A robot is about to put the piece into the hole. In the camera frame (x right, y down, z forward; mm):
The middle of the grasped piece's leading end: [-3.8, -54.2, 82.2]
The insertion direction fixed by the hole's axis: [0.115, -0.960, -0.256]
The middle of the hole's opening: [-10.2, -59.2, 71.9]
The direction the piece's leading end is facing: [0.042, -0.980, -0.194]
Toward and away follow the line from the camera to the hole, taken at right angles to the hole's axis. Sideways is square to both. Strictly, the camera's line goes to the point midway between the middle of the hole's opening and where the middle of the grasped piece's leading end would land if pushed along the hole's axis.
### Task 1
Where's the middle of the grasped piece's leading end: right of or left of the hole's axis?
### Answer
right
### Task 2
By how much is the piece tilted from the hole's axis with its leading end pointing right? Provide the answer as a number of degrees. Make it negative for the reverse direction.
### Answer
-4
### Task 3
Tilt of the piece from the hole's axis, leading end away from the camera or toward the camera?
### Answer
away
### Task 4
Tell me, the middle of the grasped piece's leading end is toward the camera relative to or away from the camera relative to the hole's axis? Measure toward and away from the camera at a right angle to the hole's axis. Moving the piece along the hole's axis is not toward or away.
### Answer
away
